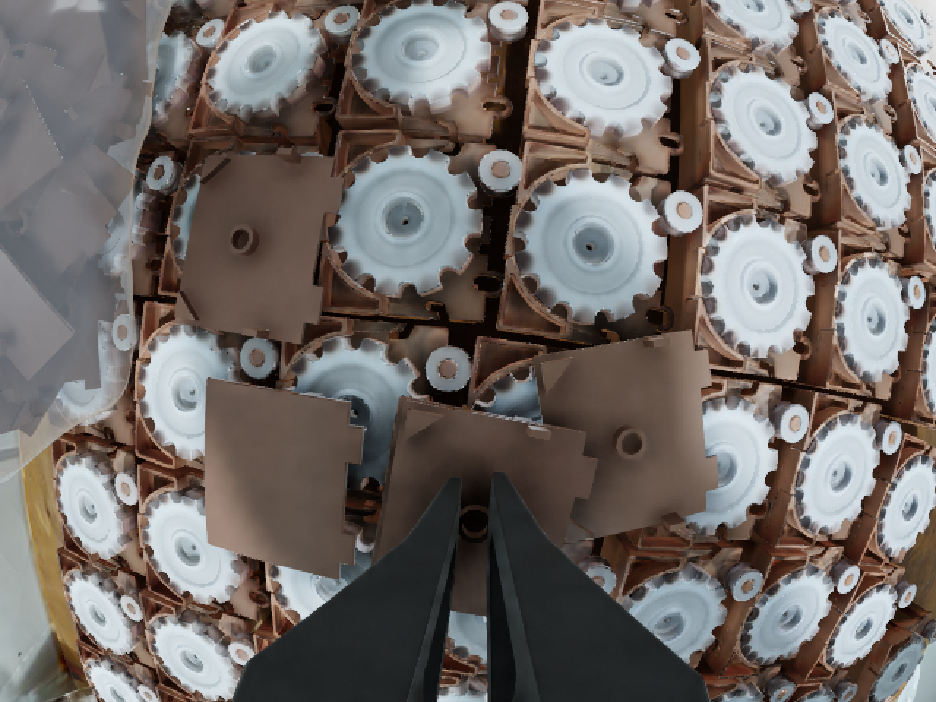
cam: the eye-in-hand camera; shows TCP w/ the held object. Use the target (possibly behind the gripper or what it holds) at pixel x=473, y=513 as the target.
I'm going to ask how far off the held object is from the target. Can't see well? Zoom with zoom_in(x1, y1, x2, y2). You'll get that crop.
zoom_in(290, 200, 750, 660)
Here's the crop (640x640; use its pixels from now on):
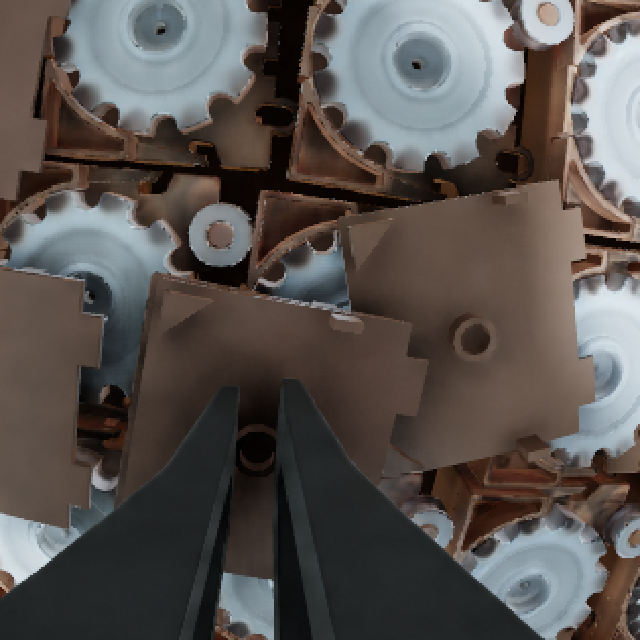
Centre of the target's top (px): [255, 435]
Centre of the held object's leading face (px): [270, 446]
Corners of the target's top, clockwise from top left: [150, 270], [418, 323], [349, 571], [109, 525]
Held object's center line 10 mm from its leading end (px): [270, 464]
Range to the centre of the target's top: 13.0 cm
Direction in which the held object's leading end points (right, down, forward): [0.02, 0.04, 1.00]
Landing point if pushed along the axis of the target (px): [270, 436]

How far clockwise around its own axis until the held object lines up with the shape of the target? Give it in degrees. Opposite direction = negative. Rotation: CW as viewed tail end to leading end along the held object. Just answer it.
+0.7

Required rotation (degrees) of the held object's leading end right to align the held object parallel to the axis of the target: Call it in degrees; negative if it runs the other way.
+1.2

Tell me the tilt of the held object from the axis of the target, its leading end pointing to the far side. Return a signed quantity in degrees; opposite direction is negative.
+4.0

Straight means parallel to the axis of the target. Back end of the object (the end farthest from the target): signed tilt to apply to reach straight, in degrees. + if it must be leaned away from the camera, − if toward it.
4.0°
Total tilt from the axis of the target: 4.1°
